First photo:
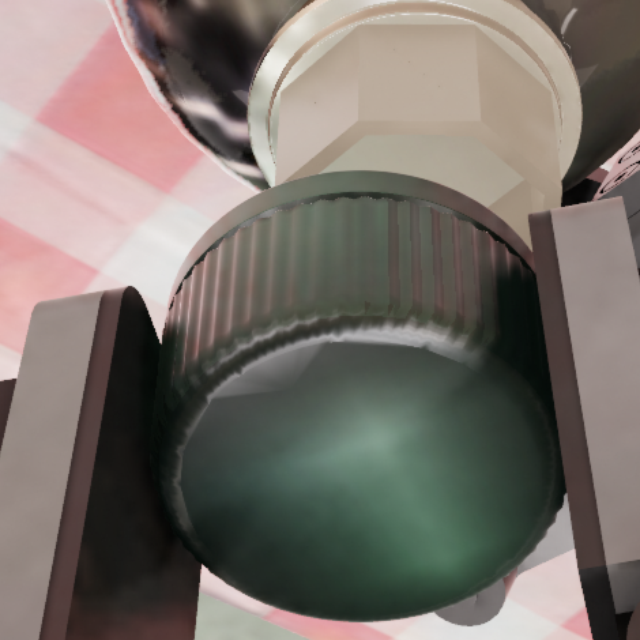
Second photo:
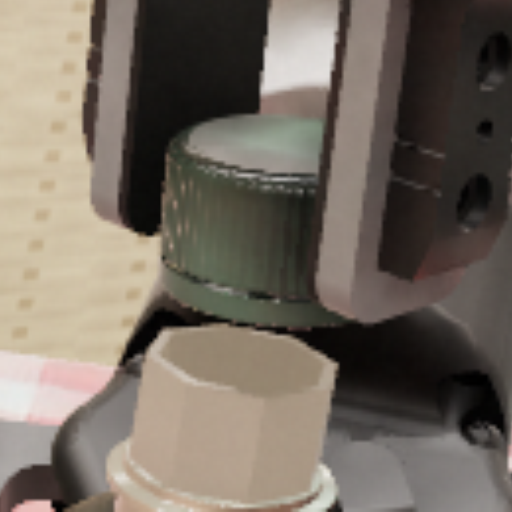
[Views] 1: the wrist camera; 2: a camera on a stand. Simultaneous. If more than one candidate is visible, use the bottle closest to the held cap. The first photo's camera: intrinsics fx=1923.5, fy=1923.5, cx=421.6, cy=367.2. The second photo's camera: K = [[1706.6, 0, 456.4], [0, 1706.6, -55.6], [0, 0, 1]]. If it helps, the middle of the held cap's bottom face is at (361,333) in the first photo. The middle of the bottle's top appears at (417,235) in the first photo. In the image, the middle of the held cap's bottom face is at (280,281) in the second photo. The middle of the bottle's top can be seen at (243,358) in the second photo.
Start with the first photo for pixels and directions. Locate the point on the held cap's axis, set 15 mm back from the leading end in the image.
(361,461)
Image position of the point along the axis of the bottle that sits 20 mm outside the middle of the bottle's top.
(420,408)
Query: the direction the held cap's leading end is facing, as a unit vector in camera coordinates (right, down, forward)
[-0.02, -0.61, 0.79]
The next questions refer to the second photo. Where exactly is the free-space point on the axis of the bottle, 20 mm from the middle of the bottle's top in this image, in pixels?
(269,204)
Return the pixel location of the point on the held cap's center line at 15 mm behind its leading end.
(291,163)
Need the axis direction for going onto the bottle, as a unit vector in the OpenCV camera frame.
[-0.18, 0.98, 0.10]
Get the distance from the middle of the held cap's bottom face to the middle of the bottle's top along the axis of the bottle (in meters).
0.0116 m
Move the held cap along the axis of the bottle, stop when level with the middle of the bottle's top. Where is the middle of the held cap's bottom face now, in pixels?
(264,372)
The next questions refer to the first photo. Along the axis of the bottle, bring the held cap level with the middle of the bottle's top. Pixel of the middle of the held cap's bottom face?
(362,237)
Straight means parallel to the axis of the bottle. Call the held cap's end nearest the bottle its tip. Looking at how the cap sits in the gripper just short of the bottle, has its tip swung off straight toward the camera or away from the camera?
Its tip has swung 5.4° away from the camera.
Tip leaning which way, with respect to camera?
Away from the camera.
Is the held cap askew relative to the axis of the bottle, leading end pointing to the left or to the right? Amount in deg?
Left, 0.4°
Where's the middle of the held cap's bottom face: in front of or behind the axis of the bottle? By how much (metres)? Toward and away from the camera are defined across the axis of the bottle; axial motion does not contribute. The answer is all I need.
Behind, 0.0002 m
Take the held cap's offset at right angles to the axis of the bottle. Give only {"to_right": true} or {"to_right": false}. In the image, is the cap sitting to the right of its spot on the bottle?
{"to_right": false}
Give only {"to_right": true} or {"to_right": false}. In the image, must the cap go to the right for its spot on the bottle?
{"to_right": true}
